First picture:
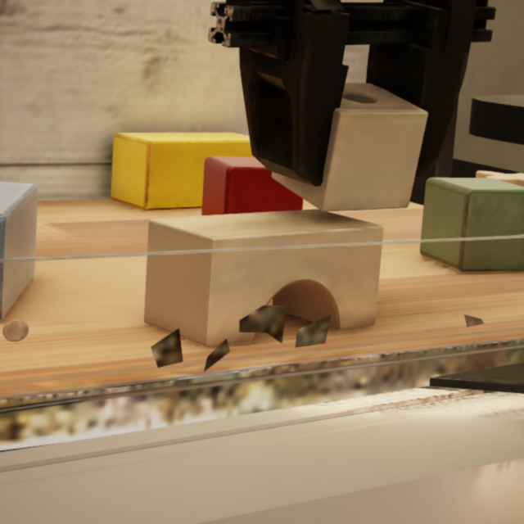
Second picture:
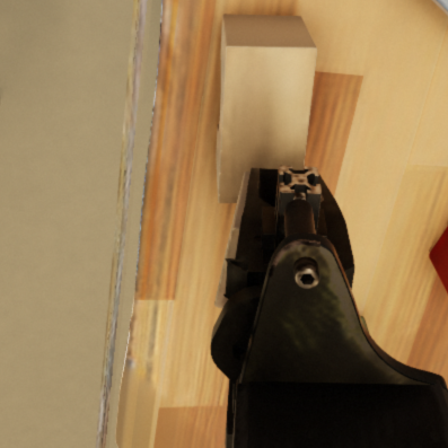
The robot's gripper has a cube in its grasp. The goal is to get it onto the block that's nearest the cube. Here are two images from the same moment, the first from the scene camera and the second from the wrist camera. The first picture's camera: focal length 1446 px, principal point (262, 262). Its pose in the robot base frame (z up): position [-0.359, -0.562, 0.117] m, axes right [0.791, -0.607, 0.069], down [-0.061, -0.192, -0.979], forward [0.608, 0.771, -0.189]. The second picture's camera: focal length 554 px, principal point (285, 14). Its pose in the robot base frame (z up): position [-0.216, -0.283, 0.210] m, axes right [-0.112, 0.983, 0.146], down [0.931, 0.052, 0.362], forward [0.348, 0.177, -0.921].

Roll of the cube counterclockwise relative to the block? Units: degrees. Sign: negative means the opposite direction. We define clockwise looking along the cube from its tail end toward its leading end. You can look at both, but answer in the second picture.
-8
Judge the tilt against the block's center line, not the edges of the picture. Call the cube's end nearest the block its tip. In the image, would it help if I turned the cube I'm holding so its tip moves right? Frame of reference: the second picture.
No
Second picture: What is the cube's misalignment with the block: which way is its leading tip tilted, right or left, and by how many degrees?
Right, 10 degrees
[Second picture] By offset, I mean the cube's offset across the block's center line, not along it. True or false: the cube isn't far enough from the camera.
False
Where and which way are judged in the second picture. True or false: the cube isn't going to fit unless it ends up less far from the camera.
True
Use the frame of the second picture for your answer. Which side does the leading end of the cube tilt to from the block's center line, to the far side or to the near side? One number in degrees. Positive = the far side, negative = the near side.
5
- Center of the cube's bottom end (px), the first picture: (339, 193)
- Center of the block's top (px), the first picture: (269, 221)
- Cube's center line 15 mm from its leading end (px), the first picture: (348, 143)
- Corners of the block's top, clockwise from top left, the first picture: (146, 218), (316, 208), (386, 225), (213, 237)
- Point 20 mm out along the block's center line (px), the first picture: (274, 149)
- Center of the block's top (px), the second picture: (265, 130)
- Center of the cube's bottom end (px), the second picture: (277, 215)
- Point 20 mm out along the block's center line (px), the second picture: (273, 167)
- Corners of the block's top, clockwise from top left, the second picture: (225, 46), (318, 47), (300, 202), (217, 205)
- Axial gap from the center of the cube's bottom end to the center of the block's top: 6.0 mm
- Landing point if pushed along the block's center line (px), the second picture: (275, 203)
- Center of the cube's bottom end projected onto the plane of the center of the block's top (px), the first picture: (337, 213)
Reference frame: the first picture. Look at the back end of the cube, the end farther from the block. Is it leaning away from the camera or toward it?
Toward it
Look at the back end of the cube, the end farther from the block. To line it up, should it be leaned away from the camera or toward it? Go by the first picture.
Away
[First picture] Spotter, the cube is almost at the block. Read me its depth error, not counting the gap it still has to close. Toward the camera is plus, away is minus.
-24.2 mm
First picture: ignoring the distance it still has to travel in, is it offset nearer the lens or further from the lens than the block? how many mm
further from the lens, 24.2 mm
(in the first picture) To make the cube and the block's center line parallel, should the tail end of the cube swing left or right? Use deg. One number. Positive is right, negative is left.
-5
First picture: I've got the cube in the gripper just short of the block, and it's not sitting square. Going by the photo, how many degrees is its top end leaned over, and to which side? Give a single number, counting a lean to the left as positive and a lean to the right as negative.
-5°
